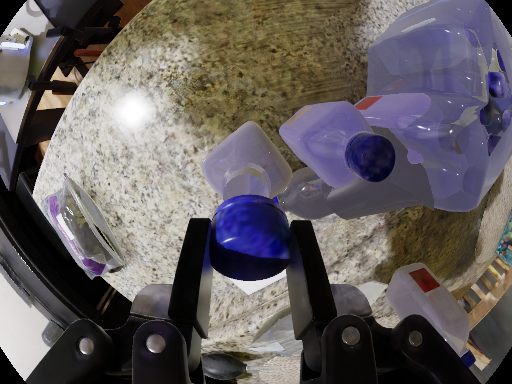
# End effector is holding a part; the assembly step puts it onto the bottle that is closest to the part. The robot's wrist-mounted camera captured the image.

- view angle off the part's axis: 45°
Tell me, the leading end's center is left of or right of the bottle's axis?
right
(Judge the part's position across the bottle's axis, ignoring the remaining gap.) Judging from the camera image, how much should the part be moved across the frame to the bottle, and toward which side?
1.6 mm toward the left
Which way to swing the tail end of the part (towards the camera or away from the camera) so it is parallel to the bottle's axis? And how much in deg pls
towards, 15°
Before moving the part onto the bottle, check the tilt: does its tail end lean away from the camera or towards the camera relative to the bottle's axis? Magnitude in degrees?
away, 15°
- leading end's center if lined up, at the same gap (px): (245, 228)
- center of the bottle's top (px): (246, 196)
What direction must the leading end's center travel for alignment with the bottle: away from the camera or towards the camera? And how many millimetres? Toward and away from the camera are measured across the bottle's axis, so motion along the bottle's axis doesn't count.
away, 1.9 mm
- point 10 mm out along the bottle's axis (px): (246, 203)
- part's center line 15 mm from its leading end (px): (249, 254)
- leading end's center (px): (249, 224)
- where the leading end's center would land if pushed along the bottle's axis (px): (248, 193)
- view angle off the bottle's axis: 22°
